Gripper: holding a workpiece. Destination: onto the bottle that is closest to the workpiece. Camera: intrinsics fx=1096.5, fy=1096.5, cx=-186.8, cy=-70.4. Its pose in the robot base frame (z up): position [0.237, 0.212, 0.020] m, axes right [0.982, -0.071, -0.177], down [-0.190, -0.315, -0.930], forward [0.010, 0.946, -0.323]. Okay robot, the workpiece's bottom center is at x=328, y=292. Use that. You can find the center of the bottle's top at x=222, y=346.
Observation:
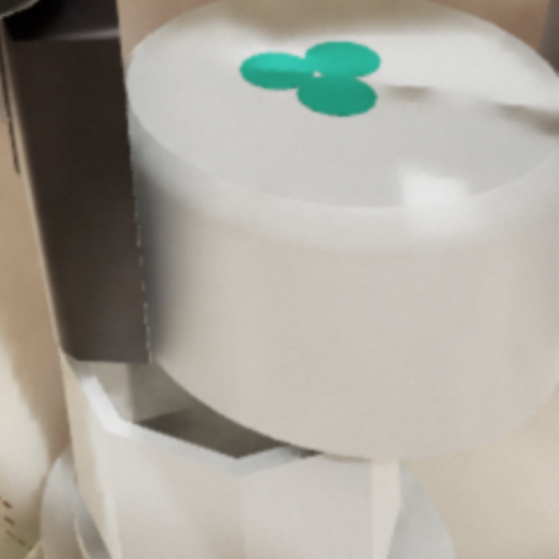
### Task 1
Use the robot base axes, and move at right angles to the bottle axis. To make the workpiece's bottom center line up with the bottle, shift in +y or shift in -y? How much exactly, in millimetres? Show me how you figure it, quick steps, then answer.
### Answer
Move right ≈ -7.8 mm, along [0.91, -0.40, 0.00]
Move away from the camera ≈ -2.7 mm, along [0.40, 0.91, 0.00]
y: -7.8 × -0.4 + -2.7 × 0.91 = 0.7 mm
=> +y, 0.7 mm

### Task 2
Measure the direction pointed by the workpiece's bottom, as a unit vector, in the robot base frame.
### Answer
[0.00, 0.07, -1.00]

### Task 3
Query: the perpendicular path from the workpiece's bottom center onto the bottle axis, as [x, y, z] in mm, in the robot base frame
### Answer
[-8.2, 0.7, 0.0]

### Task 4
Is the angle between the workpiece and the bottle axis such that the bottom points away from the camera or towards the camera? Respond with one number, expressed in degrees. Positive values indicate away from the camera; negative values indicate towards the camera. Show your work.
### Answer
Bottom at x=328, y=292
10 mm back along its center line: x=329, y=185
If it were straight, that would be at x=325, y=179
The difference has a component of 5.4 px towards the camera
At about 7.82 px/mm, that's 5.4 / 7.82 = 0.7 mm
Its upper end leans asin(0.7 / 10) = 4° that way, so its bottom points away from the camera
=> 4

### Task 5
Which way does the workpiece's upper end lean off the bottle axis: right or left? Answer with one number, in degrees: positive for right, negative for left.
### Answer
1

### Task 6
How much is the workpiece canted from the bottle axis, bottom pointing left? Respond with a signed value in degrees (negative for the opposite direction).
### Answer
1

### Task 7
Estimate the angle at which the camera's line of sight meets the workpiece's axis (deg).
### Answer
48°

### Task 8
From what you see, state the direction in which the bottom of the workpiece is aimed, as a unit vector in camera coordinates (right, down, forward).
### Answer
[0.18, 0.90, 0.39]

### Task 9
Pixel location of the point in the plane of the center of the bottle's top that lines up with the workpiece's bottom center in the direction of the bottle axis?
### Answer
x=329, y=331
